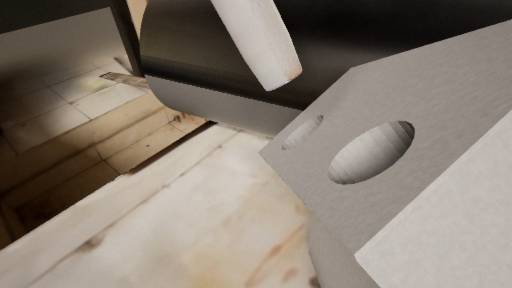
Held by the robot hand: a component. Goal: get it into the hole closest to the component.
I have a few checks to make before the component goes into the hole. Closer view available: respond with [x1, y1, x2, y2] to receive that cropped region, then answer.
[220, 0, 450, 230]
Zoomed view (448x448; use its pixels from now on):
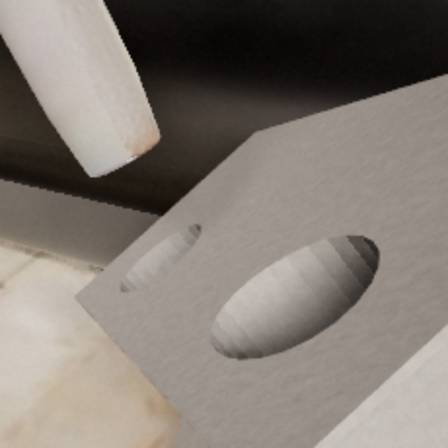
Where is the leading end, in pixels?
[125, 161]
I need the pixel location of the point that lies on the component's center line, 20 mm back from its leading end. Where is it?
[60, 41]
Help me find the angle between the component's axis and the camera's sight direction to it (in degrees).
82°
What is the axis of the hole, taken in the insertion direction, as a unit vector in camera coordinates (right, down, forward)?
[0.66, 0.73, 0.19]
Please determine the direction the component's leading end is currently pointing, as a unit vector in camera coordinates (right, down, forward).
[0.50, 0.82, 0.27]
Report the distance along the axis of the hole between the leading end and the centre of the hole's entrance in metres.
0.018 m
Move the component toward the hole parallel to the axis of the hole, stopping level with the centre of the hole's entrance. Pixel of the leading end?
[194, 245]
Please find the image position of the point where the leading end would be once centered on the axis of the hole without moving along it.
[94, 183]
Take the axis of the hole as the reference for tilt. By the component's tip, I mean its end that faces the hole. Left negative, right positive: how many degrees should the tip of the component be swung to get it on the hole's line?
11°
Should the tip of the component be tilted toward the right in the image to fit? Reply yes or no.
yes
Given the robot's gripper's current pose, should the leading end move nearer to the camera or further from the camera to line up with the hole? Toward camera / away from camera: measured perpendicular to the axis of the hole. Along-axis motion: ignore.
further
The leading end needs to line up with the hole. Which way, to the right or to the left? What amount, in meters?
left, 0.006 m
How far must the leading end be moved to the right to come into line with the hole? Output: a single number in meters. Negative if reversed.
-0.006
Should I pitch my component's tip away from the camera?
No.
